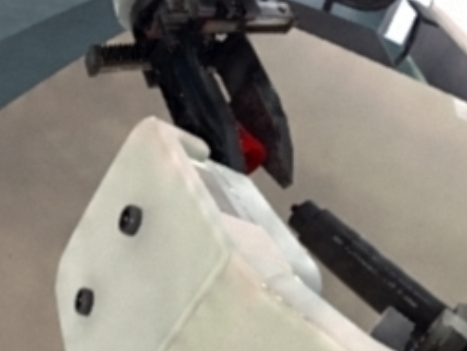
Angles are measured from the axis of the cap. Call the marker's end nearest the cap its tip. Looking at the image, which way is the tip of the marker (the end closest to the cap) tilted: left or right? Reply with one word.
left
